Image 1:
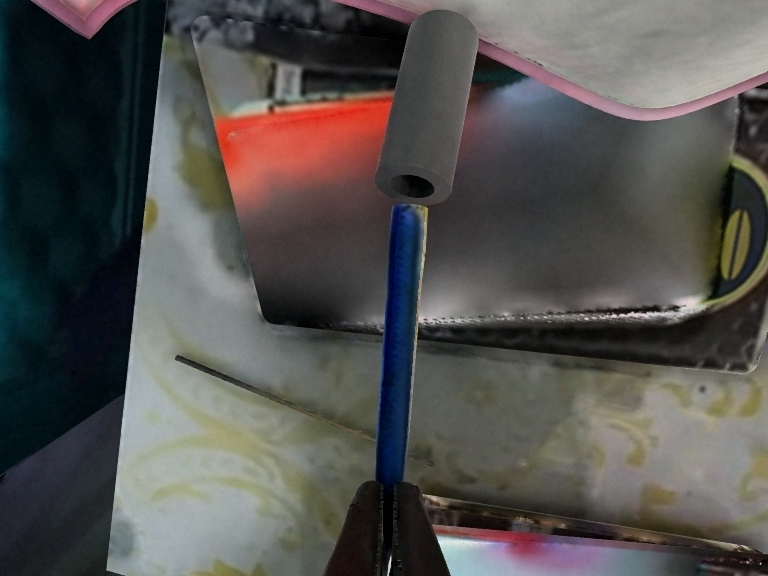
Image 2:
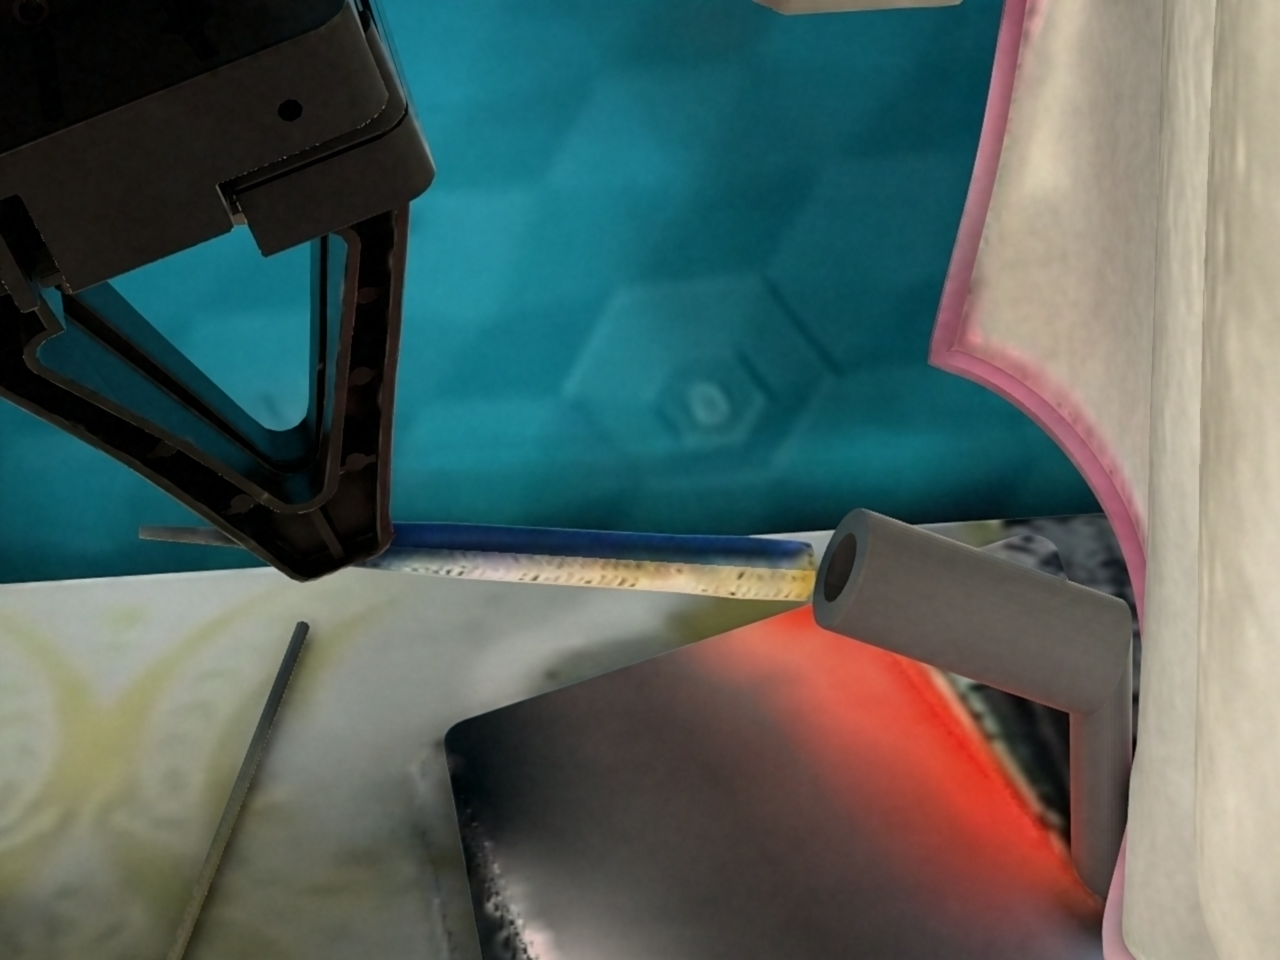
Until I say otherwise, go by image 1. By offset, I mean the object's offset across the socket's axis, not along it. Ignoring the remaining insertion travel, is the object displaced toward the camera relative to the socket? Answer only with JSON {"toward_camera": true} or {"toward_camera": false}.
{"toward_camera": false}
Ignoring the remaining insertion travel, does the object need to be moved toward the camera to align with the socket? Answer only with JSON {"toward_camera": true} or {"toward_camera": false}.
{"toward_camera": true}
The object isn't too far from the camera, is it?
Yes, it is.
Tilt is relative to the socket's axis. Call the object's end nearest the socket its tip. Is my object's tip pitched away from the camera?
No.
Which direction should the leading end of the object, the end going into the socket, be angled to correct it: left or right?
right
